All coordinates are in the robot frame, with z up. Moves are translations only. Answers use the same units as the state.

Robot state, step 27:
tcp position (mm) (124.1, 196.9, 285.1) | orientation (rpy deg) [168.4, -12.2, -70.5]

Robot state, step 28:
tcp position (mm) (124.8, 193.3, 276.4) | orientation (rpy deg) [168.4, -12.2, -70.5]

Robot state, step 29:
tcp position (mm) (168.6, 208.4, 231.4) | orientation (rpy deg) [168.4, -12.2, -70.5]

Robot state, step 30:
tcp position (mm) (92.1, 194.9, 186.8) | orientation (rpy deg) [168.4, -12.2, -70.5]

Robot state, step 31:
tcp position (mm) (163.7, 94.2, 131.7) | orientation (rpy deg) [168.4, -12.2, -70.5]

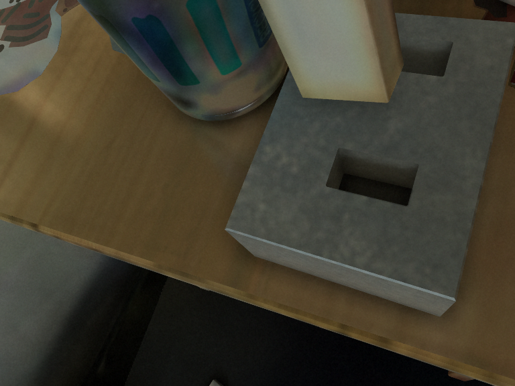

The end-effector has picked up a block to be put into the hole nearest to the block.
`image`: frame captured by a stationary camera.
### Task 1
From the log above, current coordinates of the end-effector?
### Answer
(163.7, 94.2, 131.7)
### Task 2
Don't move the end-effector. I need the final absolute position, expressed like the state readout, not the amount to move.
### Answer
(163.7, 94.2, 131.7)
